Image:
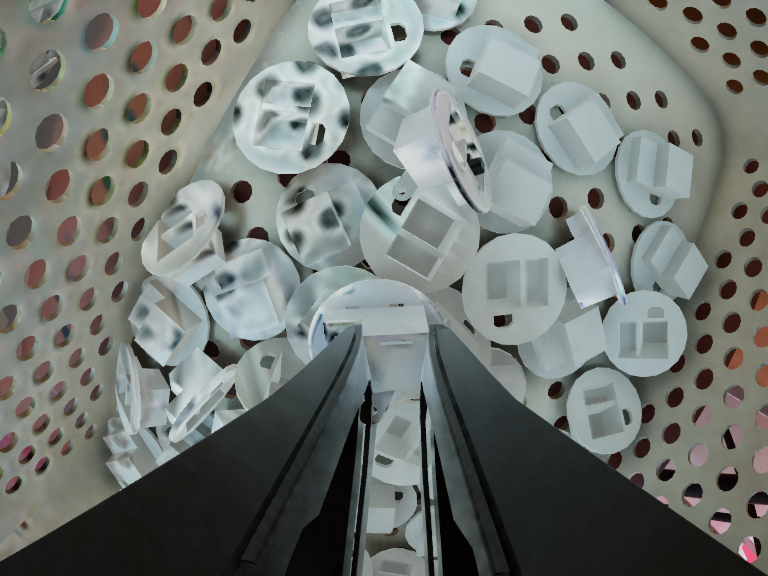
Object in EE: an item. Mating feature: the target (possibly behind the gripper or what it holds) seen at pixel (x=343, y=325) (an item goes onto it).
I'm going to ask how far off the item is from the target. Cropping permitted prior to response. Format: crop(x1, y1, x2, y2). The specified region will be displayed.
crop(180, 160, 500, 480)
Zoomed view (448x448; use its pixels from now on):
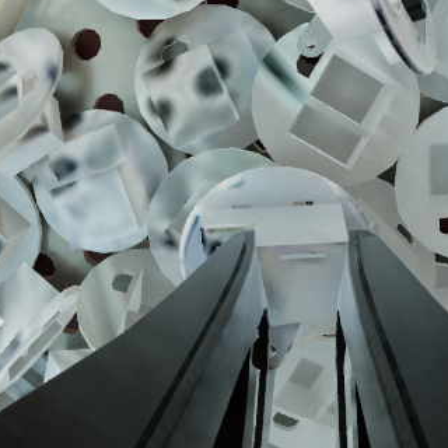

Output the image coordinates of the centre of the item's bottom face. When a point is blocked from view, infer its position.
(276, 254)

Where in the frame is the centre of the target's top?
(228, 231)

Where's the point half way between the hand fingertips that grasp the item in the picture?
(300, 268)

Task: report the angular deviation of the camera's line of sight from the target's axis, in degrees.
17

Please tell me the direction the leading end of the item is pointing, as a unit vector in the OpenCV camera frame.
[-0.03, -0.35, 0.94]

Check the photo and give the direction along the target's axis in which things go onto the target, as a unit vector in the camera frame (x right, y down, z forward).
[-0.03, -0.19, 0.98]

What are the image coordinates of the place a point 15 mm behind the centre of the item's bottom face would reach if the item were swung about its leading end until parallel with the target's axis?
(278, 286)

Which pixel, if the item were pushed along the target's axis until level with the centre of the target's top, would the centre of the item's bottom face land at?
(275, 231)

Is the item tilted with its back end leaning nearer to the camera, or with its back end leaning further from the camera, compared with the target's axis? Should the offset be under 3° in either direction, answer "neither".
further
